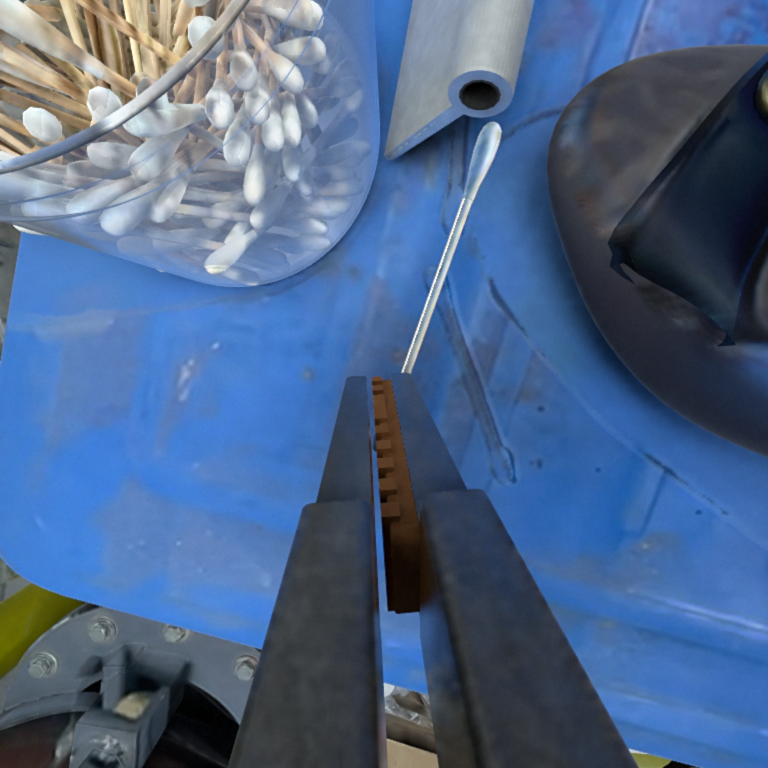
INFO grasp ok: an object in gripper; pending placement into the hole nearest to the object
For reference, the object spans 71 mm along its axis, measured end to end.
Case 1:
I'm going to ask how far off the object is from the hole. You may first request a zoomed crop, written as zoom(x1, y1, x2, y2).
zoom(410, 70, 660, 320)
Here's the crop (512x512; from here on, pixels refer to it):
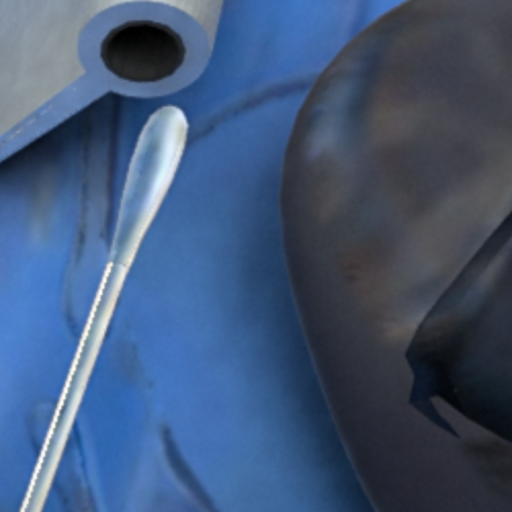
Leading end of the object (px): x=172, y=111
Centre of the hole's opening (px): x=142, y=53
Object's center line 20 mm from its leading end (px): x=99, y=317
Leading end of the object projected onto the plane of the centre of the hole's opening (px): x=186, y=46
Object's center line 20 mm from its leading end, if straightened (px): x=126, y=323

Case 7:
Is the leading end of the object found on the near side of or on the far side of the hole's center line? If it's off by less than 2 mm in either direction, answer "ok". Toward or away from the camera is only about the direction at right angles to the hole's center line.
ok

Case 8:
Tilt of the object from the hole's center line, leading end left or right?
Right

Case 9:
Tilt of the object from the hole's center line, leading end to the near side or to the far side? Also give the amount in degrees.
0.2 degrees to the near side

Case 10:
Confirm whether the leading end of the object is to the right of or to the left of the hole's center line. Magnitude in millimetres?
4.1 mm right

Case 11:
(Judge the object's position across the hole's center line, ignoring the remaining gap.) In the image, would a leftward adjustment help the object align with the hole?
Yes
